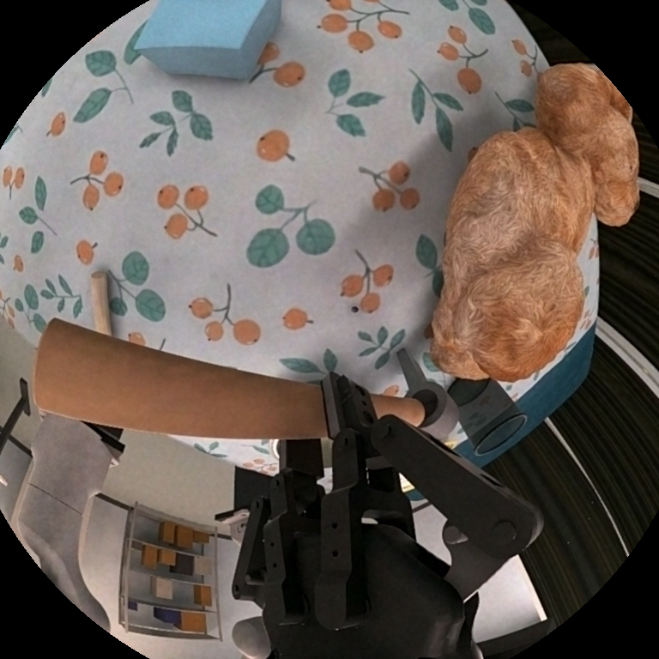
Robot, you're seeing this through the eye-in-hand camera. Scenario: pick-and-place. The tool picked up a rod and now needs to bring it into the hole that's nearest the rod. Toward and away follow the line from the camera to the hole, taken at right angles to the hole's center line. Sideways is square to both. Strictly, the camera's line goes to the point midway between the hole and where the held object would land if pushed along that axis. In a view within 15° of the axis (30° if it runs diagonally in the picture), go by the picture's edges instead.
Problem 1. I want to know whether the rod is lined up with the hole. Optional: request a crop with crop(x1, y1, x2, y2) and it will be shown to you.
crop(320, 340, 460, 480)
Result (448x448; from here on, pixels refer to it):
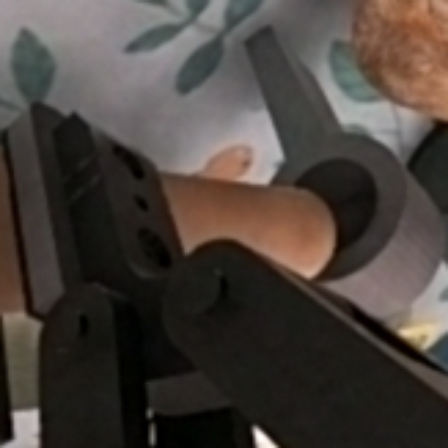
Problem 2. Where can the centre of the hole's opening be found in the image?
(329, 205)
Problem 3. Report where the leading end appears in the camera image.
(291, 235)
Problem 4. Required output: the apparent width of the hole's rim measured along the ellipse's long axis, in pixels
106
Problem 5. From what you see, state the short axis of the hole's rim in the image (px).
86
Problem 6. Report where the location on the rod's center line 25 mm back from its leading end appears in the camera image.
(255, 236)
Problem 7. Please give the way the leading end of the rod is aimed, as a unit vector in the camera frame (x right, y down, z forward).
[0.64, 0.27, 0.72]
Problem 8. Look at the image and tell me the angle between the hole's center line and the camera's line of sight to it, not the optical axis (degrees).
33
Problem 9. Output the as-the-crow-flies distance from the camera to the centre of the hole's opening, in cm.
25.3 cm
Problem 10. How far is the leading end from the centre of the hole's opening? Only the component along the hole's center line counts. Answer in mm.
10.6 mm
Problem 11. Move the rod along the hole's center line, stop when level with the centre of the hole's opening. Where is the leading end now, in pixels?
(306, 247)
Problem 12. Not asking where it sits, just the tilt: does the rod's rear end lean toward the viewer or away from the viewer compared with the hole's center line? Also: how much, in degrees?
17° toward
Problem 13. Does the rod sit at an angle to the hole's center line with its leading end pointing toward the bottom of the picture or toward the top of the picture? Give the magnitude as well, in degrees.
13° up
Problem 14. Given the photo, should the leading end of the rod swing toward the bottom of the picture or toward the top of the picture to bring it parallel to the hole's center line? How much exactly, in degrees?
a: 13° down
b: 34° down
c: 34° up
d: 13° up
a
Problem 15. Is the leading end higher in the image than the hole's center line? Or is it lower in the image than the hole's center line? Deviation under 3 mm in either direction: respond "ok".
Lower
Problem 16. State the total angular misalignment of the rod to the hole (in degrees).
21
